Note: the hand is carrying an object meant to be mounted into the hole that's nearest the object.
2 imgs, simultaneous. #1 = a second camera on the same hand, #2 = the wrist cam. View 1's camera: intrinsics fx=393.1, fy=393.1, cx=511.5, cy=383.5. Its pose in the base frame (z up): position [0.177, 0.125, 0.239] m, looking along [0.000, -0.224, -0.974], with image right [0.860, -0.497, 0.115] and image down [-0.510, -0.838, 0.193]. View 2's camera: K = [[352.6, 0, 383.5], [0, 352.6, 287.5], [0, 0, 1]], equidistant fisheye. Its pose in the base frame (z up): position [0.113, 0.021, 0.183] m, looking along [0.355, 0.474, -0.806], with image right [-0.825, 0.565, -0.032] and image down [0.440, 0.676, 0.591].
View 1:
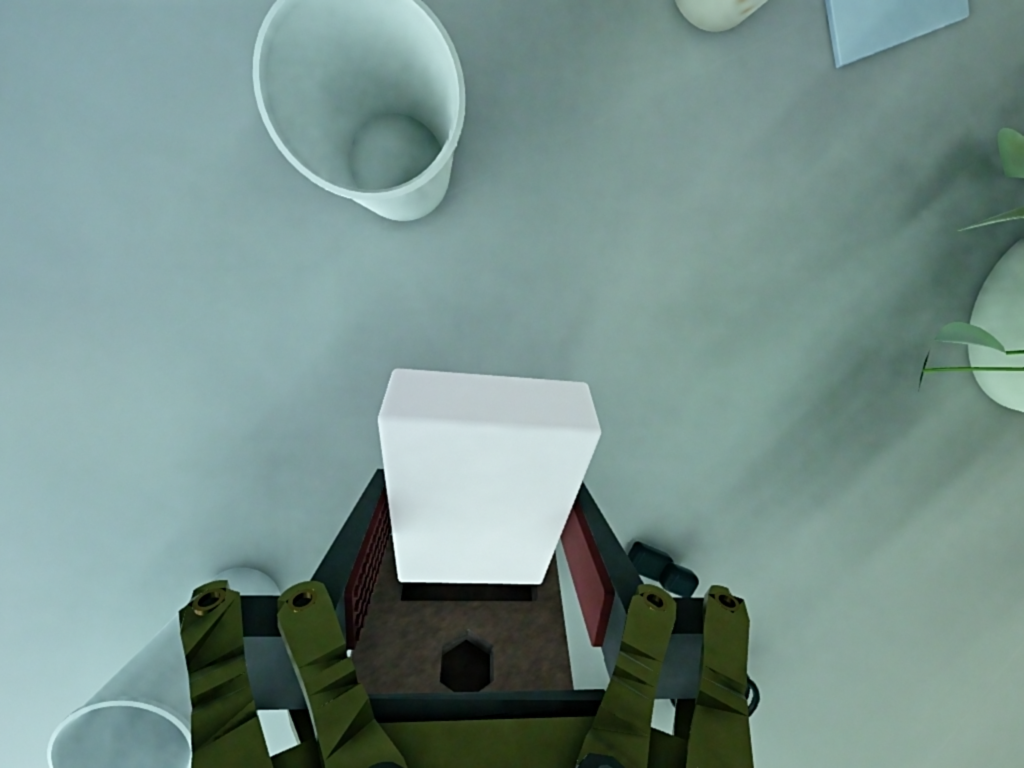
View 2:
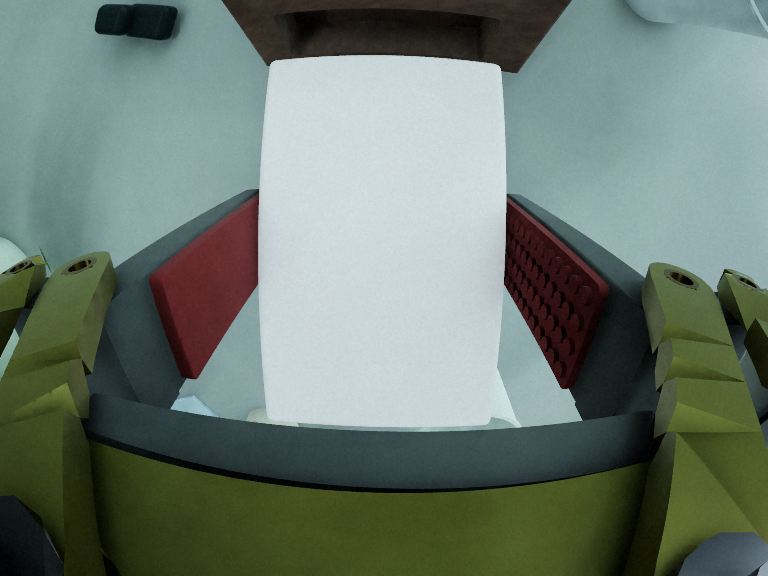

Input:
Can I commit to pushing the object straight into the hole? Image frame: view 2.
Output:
Yes. It's lined up and straight, so guide it straight in.
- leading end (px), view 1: (472, 558)
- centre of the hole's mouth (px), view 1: (470, 573)
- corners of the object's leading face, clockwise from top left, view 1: (406, 532), (537, 536), (541, 585), (397, 583)
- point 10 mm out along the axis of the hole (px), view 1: (471, 564)
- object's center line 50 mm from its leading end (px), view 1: (480, 498)
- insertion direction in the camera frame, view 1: [-0.14, 0.75, 0.65]
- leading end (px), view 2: (385, 72)
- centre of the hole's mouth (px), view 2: (386, 32)
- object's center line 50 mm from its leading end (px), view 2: (382, 231)
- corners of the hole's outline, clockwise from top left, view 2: (271, 15), (501, 19), (481, 59), (292, 55)
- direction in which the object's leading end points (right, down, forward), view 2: [0.02, -0.99, -0.12]
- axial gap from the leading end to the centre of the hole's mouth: 15.6 mm
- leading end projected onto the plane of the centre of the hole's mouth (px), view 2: (386, 33)
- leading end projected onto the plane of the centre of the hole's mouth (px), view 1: (470, 572)
